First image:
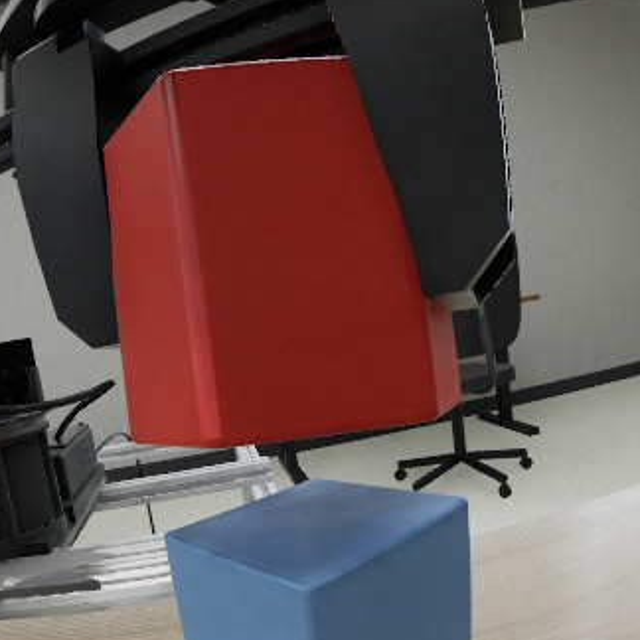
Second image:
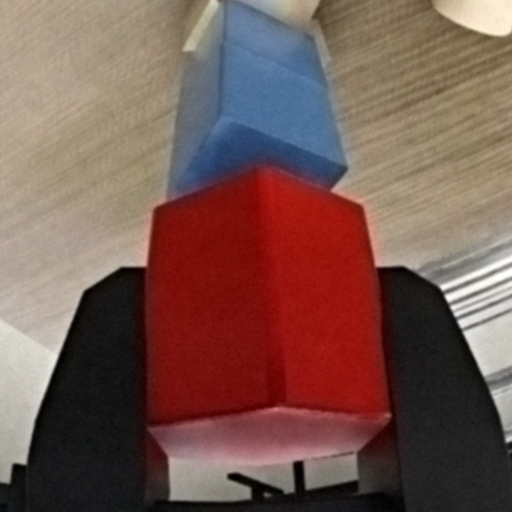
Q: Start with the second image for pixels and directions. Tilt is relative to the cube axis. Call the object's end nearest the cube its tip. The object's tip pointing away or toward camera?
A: toward

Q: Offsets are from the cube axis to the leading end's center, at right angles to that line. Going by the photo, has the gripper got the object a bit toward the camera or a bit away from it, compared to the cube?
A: A bit away from the camera, 1.9 mm.
